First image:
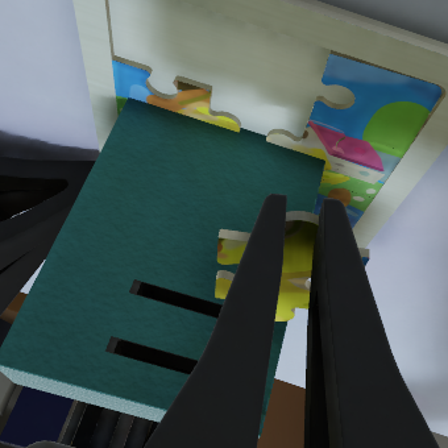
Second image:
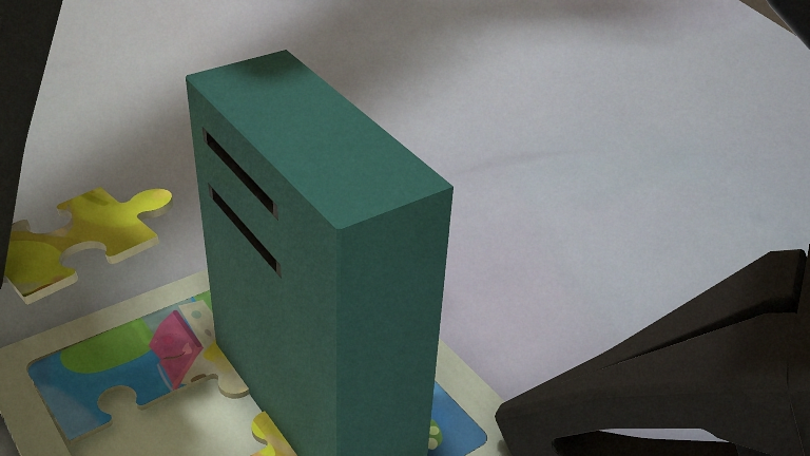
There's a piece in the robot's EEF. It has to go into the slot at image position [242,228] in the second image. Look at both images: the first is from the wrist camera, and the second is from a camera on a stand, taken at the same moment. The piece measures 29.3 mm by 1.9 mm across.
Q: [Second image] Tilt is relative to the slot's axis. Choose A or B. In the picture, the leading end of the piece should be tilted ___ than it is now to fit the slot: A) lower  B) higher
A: A
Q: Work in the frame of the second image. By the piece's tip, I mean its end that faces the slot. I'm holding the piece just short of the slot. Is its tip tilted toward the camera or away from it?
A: Away from the camera.
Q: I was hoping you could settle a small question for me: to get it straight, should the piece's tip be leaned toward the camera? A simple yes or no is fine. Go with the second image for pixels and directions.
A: Yes
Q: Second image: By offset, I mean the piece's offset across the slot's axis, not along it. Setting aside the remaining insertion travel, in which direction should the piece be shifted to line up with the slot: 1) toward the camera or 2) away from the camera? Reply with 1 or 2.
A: 1
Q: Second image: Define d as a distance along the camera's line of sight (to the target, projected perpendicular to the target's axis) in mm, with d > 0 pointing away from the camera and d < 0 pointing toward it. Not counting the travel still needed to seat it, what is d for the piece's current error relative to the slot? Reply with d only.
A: 15
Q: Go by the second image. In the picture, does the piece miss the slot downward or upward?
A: It misses upward in the picture.
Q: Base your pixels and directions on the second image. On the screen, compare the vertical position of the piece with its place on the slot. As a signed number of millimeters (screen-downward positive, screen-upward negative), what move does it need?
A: +12 mm
